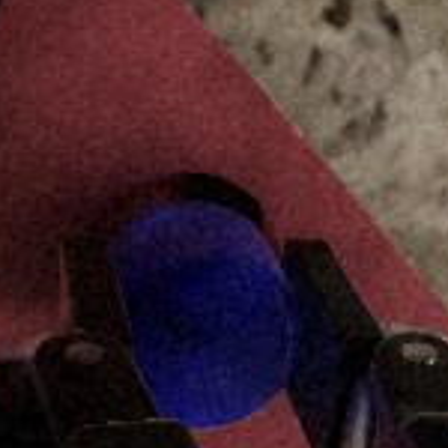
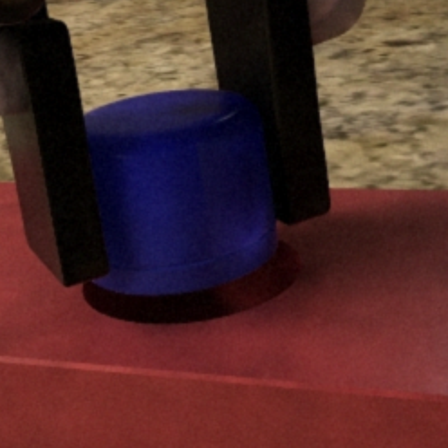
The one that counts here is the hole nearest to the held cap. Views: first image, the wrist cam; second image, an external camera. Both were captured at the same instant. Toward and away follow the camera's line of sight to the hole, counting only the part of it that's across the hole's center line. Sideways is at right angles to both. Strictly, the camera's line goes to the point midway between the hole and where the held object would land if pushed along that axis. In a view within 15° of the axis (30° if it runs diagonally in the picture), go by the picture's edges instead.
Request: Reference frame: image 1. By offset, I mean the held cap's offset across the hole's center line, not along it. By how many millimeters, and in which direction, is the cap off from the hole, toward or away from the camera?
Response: 1.8 mm away from the camera

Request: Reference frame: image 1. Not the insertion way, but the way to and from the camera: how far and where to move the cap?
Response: 1.8 mm closer to the camera

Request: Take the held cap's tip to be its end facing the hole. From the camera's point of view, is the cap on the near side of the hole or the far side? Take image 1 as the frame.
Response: The far side.
